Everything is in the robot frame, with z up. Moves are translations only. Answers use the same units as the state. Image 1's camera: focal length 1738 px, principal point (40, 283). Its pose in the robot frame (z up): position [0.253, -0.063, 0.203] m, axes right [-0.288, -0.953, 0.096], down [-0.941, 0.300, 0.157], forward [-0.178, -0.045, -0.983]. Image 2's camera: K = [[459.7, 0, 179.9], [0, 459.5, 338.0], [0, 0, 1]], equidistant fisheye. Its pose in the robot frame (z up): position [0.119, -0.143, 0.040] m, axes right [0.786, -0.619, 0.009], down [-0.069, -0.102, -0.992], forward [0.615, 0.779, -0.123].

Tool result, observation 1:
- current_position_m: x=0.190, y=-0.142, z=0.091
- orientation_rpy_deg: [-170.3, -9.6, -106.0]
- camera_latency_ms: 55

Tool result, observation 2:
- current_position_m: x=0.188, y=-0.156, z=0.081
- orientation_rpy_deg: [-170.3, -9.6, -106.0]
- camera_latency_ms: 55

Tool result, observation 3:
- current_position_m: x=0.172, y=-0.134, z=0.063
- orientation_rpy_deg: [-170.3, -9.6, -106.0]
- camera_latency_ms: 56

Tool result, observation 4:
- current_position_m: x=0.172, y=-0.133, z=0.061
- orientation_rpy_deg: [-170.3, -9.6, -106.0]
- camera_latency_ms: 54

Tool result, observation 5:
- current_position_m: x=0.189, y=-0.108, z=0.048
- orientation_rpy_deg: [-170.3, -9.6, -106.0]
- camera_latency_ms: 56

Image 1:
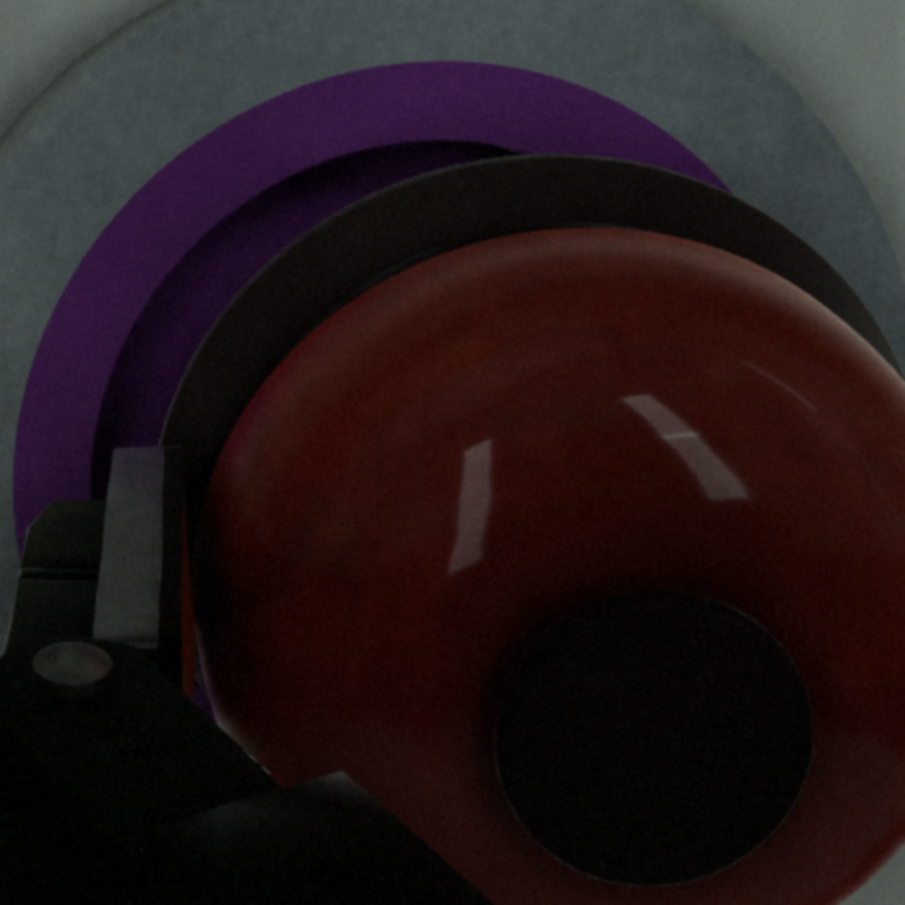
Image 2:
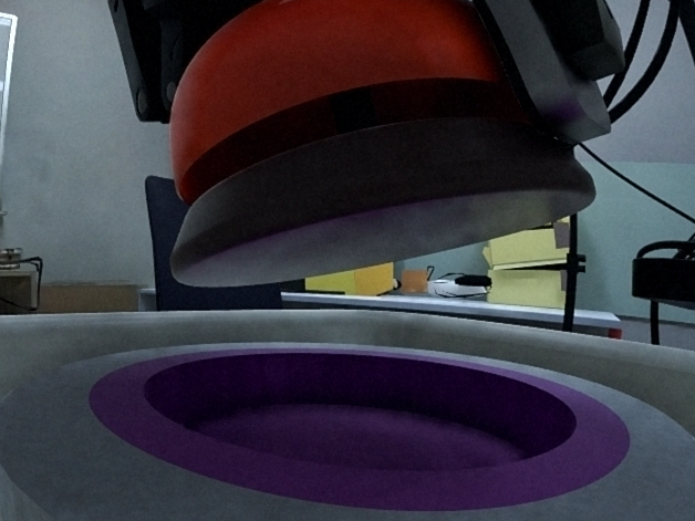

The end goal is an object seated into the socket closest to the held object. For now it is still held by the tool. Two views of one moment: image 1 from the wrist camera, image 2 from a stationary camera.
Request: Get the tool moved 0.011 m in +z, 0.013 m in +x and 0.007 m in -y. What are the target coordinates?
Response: x=0.202, y=-0.115, z=0.059
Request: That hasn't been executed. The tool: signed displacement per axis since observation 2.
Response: x=0.001, y=0.048, z=-0.033
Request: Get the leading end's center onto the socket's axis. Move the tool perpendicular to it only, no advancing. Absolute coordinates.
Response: x=0.187, y=-0.105, z=0.048
